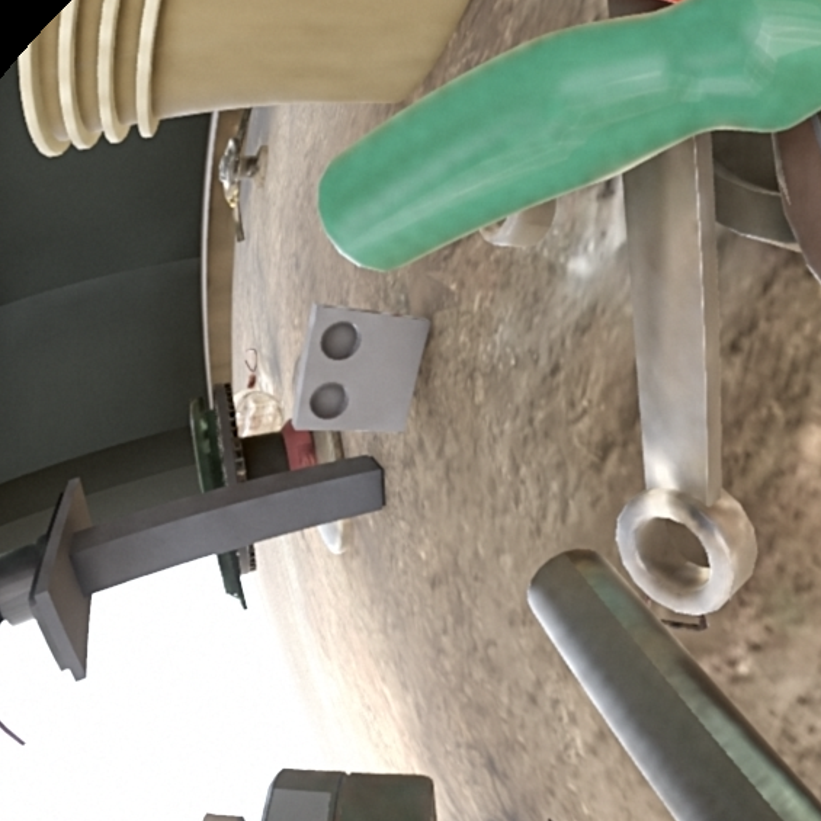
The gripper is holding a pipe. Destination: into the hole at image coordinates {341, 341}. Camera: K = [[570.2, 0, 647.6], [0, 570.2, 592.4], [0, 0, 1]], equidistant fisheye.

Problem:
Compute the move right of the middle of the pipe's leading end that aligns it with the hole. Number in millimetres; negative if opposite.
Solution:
7.4
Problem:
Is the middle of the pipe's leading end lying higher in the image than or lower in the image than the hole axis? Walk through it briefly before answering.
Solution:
Leading end at (569, 583), hole at (341, 341)
Gap along the axis ≈ 266.3 mm
Pushed straight in, it lands at (335, 365)
Its miss has a component of 20.9 px down in the image
Scale that way ≈ 1.44 px/mm
Offset = 20.9 / 1.44 = 14.5 mm
Answer: Lower
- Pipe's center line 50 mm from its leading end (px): (658, 699)
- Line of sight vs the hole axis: 18°
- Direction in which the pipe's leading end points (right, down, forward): [-0.52, -0.57, 0.64]
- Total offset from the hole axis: 16.3 mm
